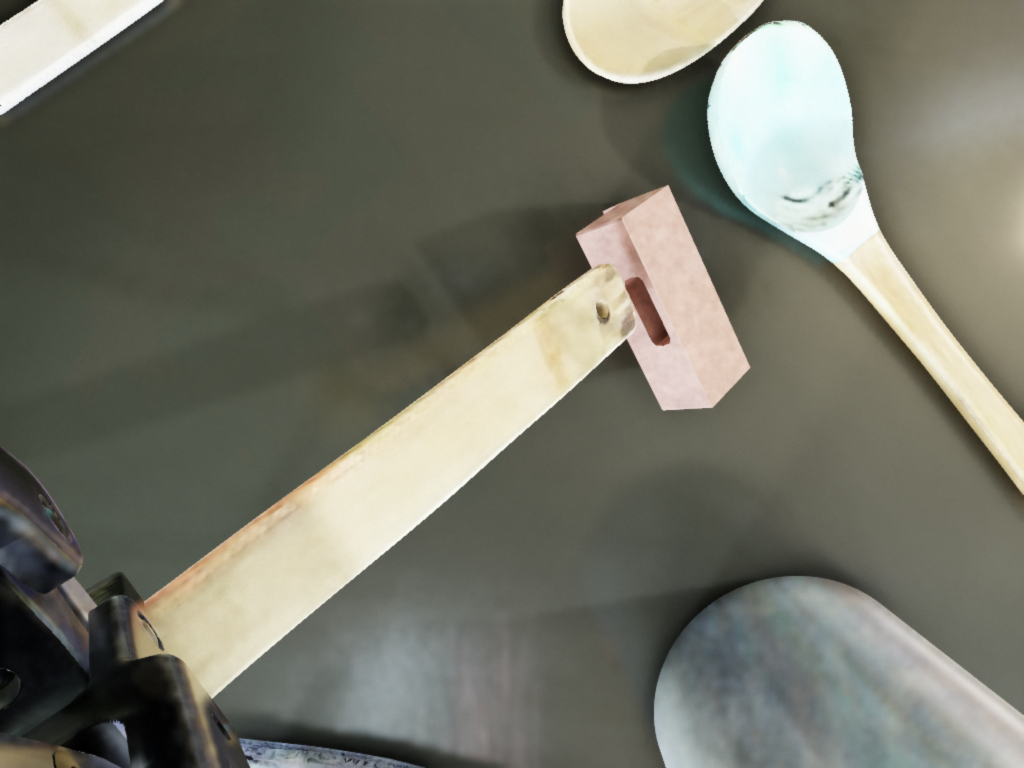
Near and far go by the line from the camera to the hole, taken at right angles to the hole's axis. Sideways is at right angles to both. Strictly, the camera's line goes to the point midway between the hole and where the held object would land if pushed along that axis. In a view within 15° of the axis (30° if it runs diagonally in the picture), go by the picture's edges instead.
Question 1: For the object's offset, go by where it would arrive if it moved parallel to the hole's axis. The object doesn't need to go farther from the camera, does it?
Yes, it does.

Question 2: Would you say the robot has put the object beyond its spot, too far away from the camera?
No

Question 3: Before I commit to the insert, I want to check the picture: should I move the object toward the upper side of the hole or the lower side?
Move it toward the lower side in the picture.

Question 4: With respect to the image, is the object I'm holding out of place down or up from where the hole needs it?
up

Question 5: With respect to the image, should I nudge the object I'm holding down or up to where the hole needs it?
down

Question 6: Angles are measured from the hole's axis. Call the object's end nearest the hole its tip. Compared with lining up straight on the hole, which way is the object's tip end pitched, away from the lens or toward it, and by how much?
Away from the lens, 10°

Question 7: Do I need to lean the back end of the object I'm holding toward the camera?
No.

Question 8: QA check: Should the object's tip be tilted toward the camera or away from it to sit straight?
The tip should be tilted 10° toward the camera.

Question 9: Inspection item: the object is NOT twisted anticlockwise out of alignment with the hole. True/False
True
